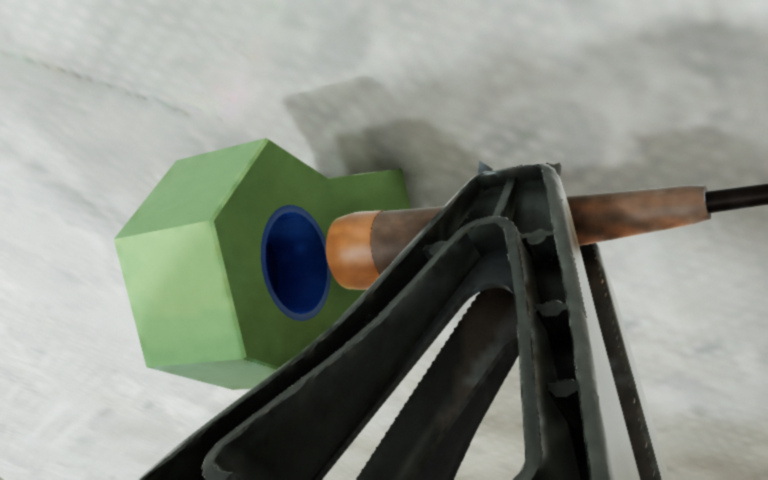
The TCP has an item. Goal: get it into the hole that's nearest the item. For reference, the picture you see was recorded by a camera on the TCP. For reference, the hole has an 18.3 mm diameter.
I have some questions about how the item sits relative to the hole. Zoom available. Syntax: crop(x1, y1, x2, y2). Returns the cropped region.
crop(230, 160, 460, 390)
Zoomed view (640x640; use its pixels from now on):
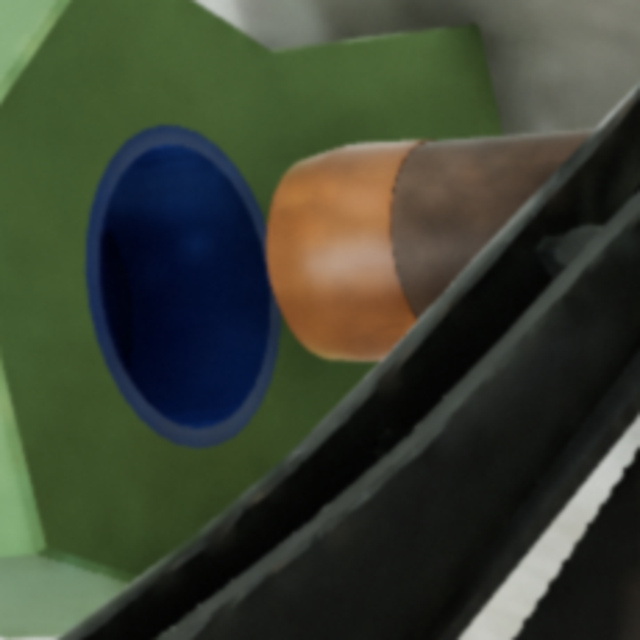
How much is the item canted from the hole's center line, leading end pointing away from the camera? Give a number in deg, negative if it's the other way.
+0.1
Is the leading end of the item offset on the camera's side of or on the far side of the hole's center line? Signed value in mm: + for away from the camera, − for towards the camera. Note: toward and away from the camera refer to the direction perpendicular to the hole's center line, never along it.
+2
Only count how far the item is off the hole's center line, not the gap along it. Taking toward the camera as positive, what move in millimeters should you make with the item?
2 mm
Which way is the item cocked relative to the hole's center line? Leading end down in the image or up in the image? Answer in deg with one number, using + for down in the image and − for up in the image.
-0.7
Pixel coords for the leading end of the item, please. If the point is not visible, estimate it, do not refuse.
(301, 261)
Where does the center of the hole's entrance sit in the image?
(189, 285)
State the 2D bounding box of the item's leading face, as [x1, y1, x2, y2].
[246, 168, 352, 354]
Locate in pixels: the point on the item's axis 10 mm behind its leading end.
(437, 242)
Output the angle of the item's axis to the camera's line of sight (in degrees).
56.9
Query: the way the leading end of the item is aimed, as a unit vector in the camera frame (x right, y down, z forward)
[-0.86, 0.12, 0.50]
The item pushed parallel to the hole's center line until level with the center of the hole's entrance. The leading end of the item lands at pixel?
(204, 276)
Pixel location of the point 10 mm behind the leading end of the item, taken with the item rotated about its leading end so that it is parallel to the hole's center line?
(436, 240)
